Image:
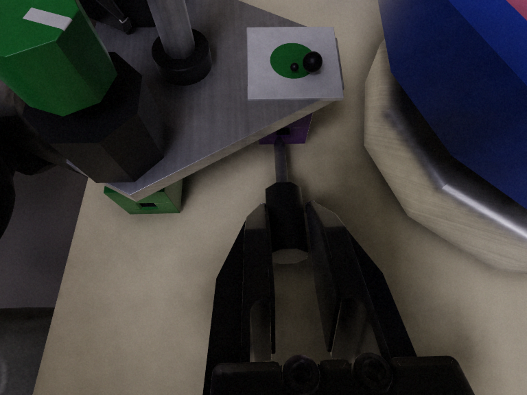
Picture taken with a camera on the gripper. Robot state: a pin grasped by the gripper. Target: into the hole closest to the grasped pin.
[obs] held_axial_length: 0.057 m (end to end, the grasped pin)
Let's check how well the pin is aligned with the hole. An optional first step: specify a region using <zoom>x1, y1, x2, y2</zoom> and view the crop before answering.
<zoom>230, 100, 330, 200</zoom>
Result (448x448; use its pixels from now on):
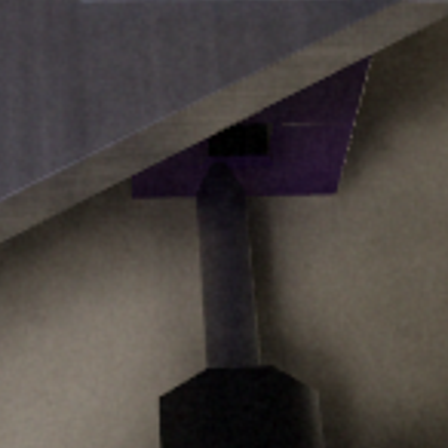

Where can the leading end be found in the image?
[218, 167]

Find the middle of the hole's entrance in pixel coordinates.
[240, 144]

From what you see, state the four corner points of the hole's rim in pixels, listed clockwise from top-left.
[209, 127], [273, 125], [269, 160], [208, 162]

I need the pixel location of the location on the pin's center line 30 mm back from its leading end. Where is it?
[237, 416]

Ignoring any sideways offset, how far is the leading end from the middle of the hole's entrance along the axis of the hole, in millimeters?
1 mm

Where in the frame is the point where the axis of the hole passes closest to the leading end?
[240, 154]

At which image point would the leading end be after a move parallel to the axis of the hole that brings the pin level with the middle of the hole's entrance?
[217, 157]

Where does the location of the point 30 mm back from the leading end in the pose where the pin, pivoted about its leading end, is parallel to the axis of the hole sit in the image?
[230, 445]

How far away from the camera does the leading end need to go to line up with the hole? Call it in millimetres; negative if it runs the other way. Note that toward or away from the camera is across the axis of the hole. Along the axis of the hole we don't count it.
-2

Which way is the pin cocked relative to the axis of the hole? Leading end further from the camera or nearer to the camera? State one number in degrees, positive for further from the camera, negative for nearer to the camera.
11

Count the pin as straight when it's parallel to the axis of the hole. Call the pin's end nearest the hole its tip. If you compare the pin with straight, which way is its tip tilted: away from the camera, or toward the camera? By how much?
Away from the camera, 11 degrees

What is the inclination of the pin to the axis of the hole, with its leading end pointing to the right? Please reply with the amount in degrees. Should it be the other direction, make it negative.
-1

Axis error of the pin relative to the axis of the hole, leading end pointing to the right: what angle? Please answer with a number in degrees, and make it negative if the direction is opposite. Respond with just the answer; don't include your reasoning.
-1

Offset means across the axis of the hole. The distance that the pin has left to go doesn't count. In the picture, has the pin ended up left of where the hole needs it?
Yes

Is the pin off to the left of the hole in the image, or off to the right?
It's off to the left.

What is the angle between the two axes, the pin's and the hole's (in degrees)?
11°
